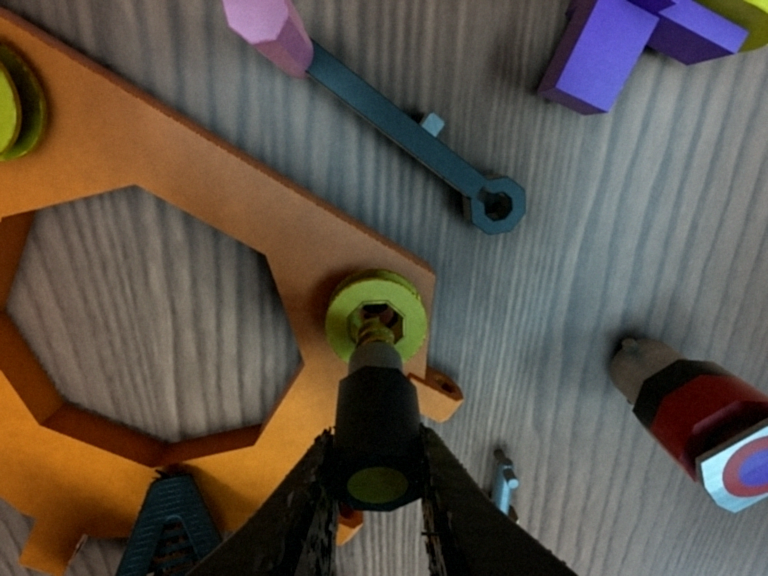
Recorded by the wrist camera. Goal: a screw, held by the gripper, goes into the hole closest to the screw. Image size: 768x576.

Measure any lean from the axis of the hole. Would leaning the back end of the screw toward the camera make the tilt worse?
No
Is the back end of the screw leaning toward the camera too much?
No
